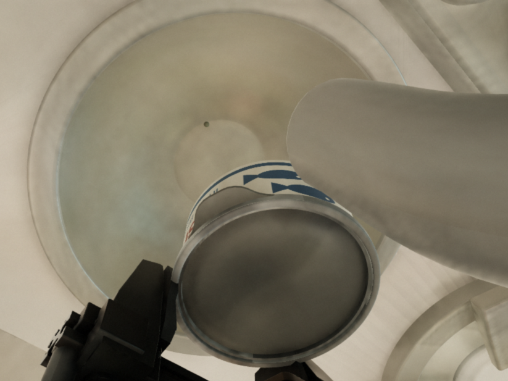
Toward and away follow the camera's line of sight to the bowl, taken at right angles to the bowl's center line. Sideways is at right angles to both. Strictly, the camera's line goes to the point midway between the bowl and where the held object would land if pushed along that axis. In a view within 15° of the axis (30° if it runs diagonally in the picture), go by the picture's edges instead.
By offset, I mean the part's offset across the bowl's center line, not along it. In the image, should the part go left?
Yes
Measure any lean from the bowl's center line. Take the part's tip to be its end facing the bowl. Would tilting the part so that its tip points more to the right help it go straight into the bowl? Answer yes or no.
no
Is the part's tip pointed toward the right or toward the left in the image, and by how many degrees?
Toward the right, 10°
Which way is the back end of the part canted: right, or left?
It's canted left.
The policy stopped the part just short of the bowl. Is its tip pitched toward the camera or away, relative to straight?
Its tip is pitched toward the camera.
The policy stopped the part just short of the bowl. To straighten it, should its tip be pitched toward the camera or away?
Its tip should be pitched away from the camera.
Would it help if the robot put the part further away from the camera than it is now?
No
